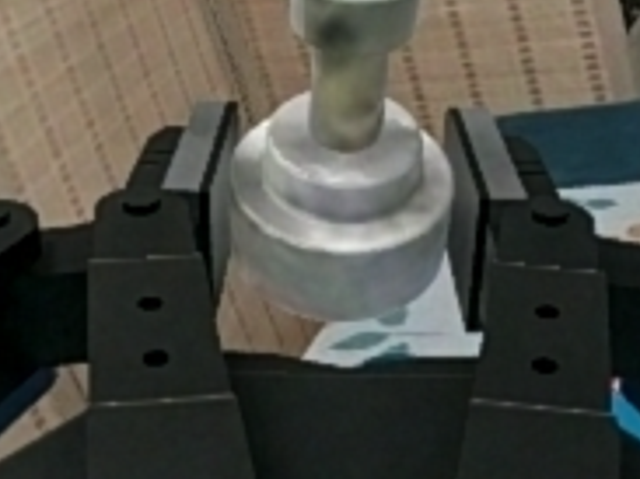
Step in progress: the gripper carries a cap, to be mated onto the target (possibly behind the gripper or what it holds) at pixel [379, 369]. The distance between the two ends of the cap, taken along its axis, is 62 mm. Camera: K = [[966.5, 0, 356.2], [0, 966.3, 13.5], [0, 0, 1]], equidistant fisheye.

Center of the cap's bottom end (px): (336, 243)
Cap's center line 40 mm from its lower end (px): (352, 45)
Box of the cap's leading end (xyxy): [228, 172, 443, 325]
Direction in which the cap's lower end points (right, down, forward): [-0.07, 0.85, 0.52]
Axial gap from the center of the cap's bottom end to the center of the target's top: 29.0 mm
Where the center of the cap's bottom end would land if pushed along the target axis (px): (379, 377)
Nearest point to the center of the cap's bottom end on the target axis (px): (337, 236)
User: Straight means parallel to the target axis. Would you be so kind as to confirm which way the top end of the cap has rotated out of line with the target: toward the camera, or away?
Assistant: Toward
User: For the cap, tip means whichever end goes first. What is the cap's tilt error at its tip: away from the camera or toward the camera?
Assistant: The tip is off by 21° away from the camera.
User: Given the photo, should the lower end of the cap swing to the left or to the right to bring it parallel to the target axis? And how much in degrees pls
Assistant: Right, 15°
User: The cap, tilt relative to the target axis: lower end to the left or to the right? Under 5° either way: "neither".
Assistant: Left
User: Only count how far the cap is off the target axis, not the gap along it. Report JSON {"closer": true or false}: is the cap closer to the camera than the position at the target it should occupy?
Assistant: {"closer": true}
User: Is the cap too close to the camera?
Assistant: Yes.
